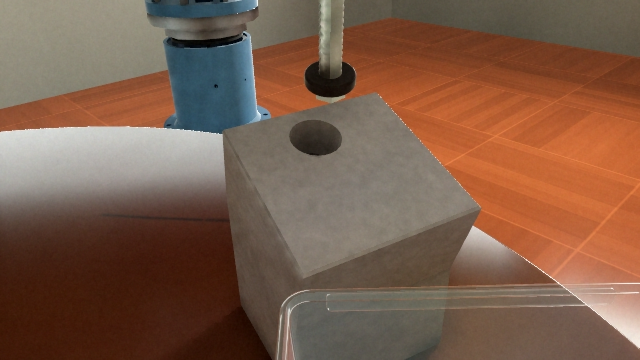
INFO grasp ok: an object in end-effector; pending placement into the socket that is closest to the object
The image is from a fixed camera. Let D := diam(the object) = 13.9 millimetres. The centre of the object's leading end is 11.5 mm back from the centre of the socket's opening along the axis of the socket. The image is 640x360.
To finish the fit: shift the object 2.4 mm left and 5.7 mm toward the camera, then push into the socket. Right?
No. Swing the object's rear end 6 deg right, pivoting on its leading end. Then make that move, and slide it straight in.
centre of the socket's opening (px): [315, 137]
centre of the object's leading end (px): [329, 93]
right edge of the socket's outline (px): [342, 140]
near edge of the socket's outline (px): [313, 155]
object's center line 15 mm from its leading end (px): [330, 45]
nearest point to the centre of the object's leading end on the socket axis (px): [319, 105]
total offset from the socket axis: 6.1 mm
